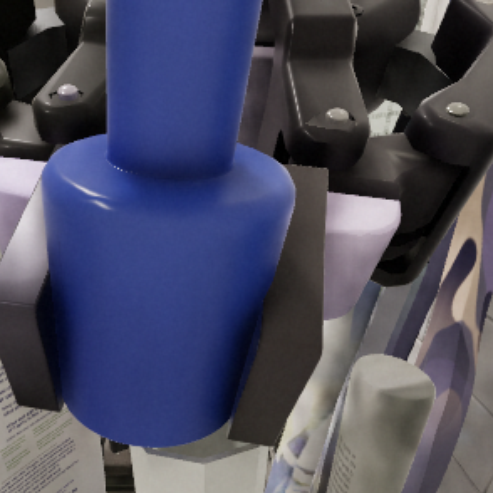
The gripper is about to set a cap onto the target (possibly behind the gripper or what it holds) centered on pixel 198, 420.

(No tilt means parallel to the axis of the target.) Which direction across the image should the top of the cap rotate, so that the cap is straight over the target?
Left
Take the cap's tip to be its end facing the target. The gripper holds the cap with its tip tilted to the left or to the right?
The tip is tilted to the left.
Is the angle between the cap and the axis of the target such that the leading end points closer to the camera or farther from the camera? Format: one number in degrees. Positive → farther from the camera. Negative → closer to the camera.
+11
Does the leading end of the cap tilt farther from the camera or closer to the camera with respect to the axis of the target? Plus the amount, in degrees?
Farther, 11°
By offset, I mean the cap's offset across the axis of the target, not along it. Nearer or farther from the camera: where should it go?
nearer
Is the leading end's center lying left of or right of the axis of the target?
Left
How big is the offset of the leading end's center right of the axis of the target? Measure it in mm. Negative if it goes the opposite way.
-8
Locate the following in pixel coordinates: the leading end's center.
(150, 383)
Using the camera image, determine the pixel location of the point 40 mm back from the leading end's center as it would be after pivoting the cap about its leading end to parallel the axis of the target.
(121, 57)
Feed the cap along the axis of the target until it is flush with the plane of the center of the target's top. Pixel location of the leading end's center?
(153, 419)
